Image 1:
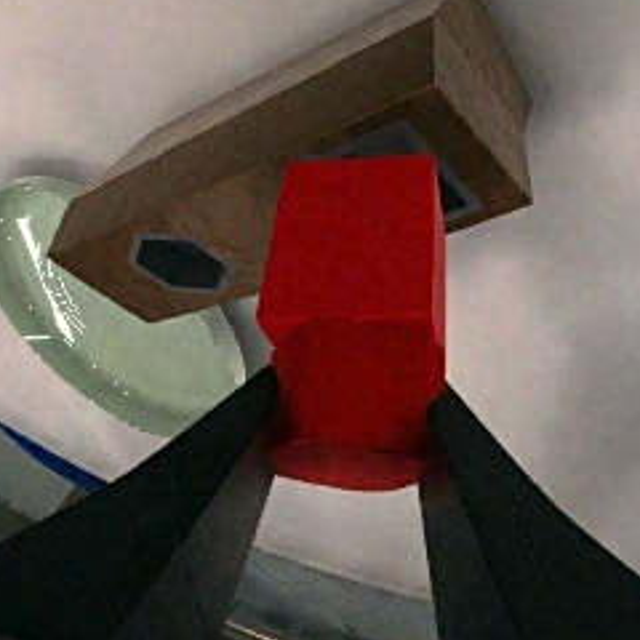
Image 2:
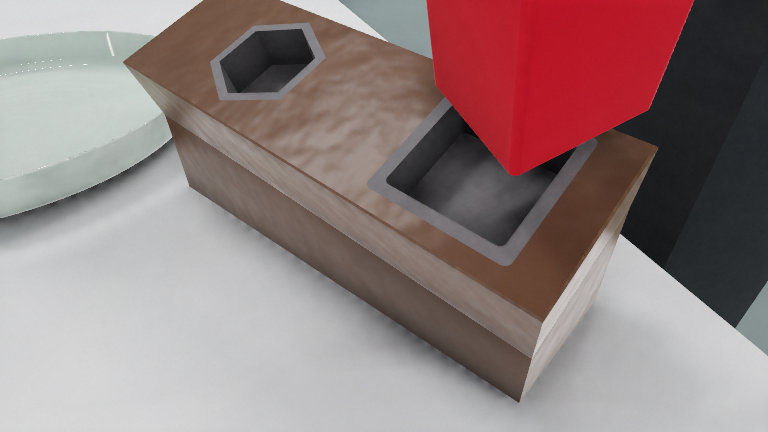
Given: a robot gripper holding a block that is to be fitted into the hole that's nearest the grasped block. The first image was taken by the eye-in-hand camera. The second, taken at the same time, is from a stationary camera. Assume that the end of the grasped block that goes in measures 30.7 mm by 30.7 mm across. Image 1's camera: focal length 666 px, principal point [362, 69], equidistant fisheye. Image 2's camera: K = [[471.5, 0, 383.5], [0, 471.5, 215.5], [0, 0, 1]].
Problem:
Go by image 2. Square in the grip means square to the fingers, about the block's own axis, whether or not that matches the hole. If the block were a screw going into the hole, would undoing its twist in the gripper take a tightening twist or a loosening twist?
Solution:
It would take a tightening twist of 11.9 degrees.

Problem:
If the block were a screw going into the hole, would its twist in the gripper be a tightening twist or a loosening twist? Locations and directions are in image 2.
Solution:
It would be a loosening twist of 11.9 degrees.

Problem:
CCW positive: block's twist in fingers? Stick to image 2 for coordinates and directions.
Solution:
+11.9°

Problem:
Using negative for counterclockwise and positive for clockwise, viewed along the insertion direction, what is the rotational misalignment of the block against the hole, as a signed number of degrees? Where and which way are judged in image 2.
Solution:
+25.4°

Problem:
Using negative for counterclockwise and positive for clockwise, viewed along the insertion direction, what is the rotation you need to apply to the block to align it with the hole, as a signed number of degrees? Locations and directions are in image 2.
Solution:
-25.4°

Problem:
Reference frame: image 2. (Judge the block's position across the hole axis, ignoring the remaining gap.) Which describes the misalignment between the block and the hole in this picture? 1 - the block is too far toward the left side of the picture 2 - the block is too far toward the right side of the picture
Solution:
2

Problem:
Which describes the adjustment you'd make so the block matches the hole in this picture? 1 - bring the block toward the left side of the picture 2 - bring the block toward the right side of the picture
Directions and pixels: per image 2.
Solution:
1

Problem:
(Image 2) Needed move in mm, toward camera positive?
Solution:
7 mm

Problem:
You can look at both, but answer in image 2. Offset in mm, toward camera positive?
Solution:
-7 mm

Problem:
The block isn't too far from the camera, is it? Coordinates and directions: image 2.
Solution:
Yes, it is.
